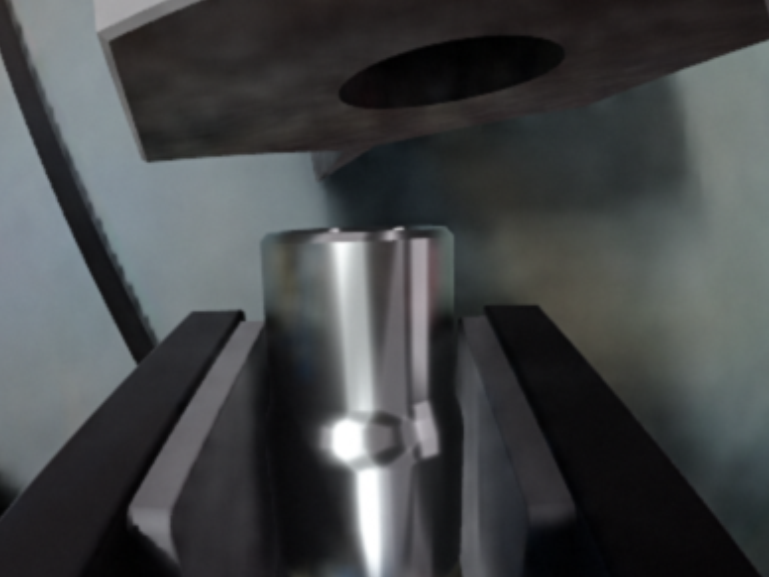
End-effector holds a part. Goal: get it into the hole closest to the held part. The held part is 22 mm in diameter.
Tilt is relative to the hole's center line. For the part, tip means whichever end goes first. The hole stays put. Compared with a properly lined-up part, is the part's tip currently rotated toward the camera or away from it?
The tip is rotated 3° toward the camera.
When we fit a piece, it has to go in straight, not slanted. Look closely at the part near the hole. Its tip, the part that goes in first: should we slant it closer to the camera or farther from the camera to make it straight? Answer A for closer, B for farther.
B
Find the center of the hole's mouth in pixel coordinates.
(452, 76)
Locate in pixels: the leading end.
(356, 228)
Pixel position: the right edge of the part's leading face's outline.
(452, 226)
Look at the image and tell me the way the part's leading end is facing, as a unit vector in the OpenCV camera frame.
[-0.02, -0.97, -0.24]
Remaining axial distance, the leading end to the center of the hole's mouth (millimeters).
14.0 mm
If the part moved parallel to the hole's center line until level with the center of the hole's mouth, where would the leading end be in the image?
(330, 99)
